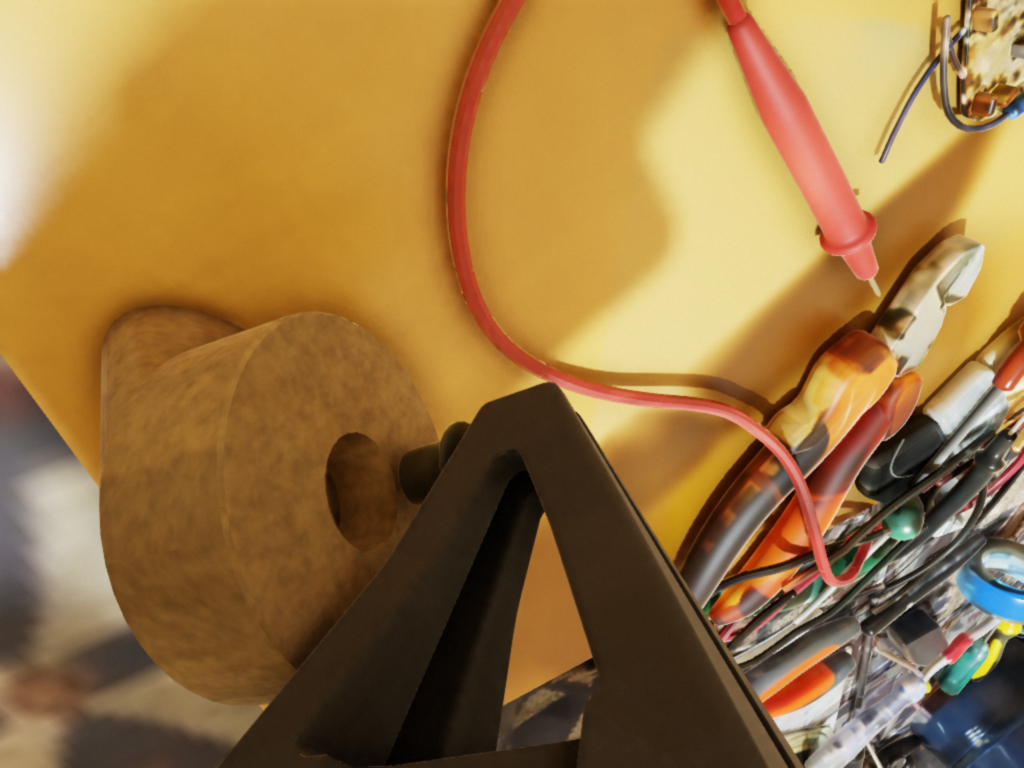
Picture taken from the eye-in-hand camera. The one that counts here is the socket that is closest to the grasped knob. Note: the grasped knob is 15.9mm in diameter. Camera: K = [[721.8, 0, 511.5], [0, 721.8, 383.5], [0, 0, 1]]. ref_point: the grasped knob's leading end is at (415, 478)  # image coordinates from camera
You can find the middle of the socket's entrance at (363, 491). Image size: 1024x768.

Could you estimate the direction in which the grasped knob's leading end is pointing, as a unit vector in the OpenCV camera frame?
[-0.87, 0.24, 0.44]
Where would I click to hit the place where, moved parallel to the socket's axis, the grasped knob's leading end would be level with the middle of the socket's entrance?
(399, 481)
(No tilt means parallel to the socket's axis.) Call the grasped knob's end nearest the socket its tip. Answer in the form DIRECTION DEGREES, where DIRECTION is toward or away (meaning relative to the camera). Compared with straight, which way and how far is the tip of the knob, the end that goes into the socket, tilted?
away 5
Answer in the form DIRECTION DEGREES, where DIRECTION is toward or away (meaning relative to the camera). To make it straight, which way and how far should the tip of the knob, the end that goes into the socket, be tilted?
toward 5
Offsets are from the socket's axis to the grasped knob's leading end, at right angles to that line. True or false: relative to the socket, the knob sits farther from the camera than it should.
True
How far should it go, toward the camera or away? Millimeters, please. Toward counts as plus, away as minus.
+11 mm
